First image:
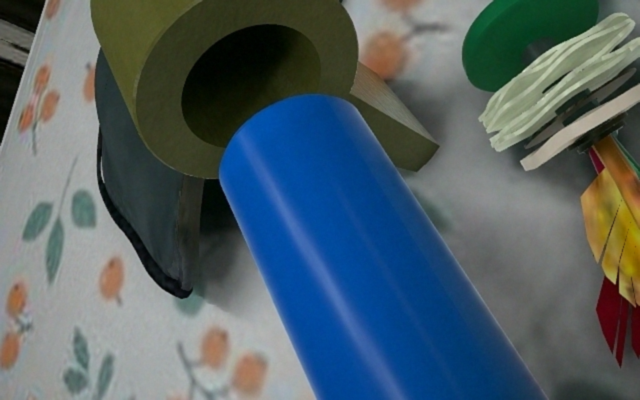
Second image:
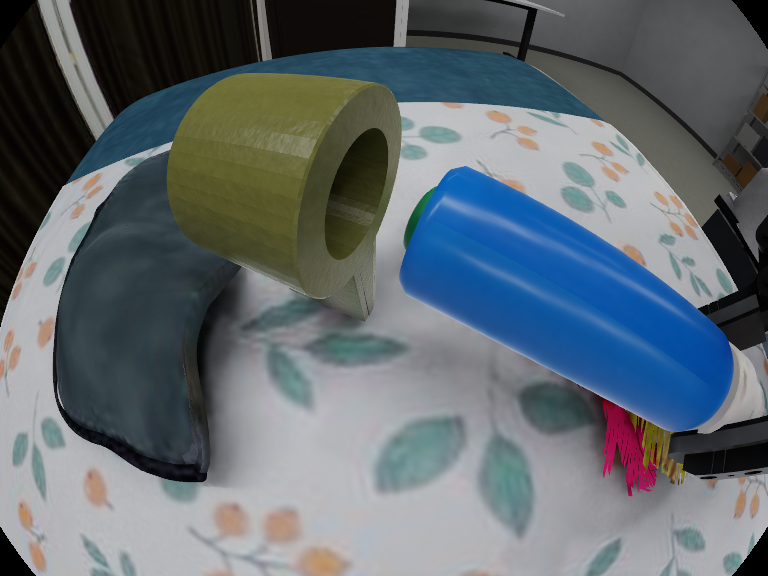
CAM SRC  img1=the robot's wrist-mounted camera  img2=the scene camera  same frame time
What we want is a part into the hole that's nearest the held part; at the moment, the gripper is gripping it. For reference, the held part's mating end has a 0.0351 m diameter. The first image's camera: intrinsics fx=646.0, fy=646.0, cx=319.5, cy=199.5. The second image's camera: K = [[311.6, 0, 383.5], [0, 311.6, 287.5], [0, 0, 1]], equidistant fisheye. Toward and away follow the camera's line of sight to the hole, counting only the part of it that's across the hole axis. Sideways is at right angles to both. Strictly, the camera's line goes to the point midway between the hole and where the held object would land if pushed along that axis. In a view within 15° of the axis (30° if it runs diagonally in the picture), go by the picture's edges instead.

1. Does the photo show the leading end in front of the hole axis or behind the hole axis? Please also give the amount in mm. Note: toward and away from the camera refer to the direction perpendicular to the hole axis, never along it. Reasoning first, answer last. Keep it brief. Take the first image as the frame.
The first image: leading end at (288, 146), hole at (253, 90)
The second image: leading end at (428, 226), hole at (360, 195)
Let g be the gap along the axis, d the offset away from the first image's camera, and s the offset to the right in the first image
s ≈ -0.3 mm
In the first image it looks 14.6 mm out along the axis: 0.68 g + 0.74 d = 14.6
In the second image it looks 2.3 mm across the axis (down is positive): 0.93 d - 0.36 s = 2.3
Solving: g = 18.9 mm, d = 2.4 mm
=> behind, 2.4 mm
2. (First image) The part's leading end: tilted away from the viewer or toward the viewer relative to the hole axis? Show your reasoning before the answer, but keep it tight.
If it were straight, the part would be seen about 48° from end-on
It's seen about 53° from end-on
Its rear end leans 53 - 48 = 5° away from the viewer, so its leading end points toward the viewer
=> toward
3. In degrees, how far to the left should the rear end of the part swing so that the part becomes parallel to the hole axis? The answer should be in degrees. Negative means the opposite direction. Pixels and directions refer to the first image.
-3
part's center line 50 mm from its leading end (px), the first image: (392, 335)
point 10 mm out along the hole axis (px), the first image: (270, 115)
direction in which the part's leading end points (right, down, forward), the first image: [-0.41, -0.75, 0.52]
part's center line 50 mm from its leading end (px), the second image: (598, 317)
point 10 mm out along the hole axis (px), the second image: (396, 206)
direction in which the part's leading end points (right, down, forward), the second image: [-0.87, -0.45, 0.18]
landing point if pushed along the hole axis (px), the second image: (359, 203)
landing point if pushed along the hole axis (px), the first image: (256, 97)
